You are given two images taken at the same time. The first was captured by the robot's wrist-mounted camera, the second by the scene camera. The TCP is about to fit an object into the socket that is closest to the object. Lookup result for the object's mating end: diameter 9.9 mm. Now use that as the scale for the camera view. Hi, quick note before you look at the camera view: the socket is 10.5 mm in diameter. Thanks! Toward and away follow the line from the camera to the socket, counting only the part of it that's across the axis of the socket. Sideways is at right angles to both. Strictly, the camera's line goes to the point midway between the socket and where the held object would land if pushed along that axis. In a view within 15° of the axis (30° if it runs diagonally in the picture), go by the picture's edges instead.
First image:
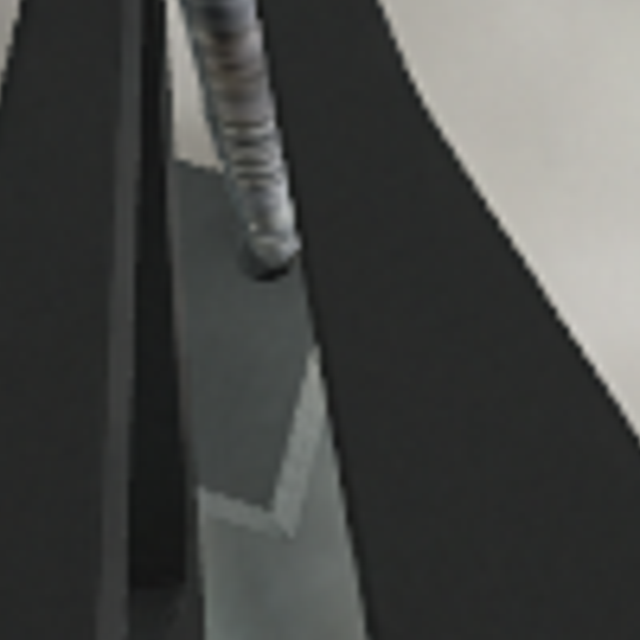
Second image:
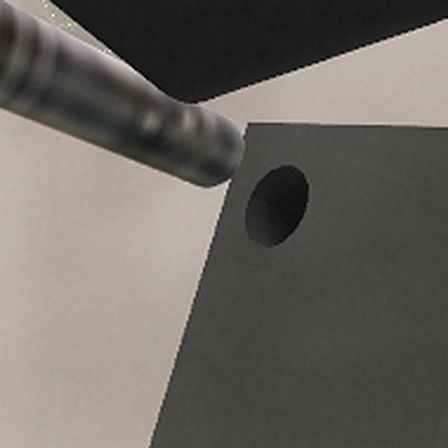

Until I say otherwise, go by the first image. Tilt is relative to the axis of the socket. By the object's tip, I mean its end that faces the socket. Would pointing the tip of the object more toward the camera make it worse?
Yes
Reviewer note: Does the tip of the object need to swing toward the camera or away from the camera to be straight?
The tip needs to swing 2° away from the camera.
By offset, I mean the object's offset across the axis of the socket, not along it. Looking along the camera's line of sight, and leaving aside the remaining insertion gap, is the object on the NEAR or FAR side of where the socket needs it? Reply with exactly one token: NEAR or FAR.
NEAR
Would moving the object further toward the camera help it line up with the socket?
No
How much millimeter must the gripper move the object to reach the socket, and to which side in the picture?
2.0 mm to the left
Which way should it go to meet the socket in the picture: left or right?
Left
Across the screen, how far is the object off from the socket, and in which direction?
2.0 mm to the right
